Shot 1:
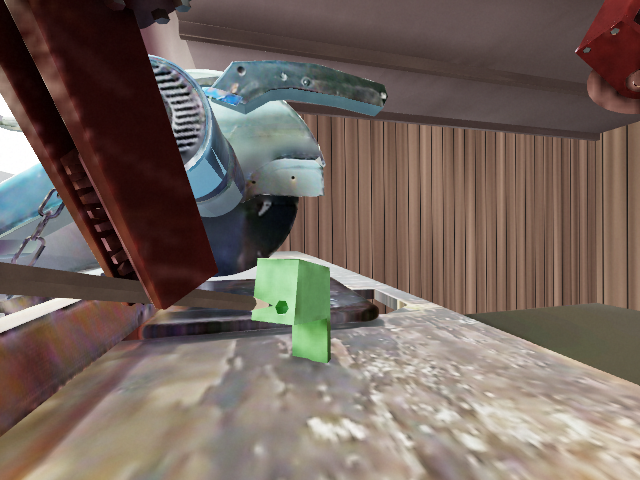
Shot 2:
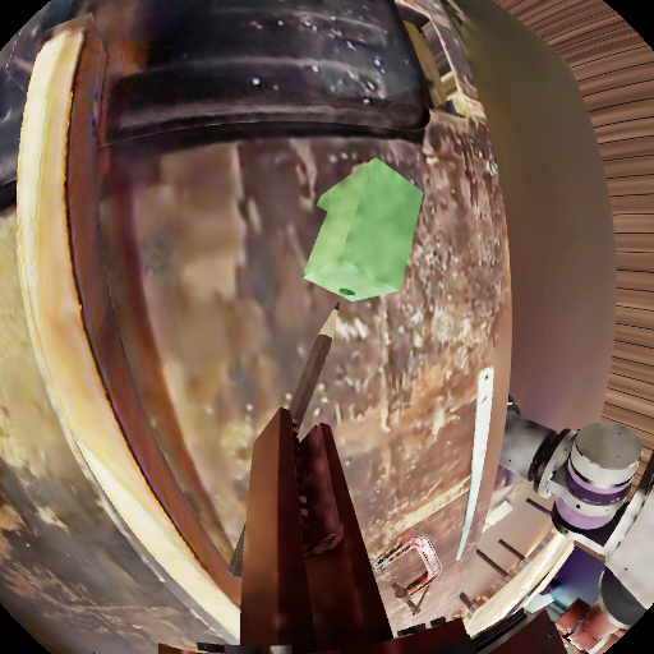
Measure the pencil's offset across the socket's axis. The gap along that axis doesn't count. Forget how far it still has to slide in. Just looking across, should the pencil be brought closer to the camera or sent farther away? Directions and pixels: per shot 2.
farther away
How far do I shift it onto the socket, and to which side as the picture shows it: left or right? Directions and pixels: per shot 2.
2 mm to the right
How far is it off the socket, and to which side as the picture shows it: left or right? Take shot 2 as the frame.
2 mm to the left
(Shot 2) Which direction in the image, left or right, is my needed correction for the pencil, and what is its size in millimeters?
Right, 2 mm
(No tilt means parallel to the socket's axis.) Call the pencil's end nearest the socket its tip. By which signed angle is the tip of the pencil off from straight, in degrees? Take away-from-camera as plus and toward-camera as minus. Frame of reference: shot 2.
+6.3°
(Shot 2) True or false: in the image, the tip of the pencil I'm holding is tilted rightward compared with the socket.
True
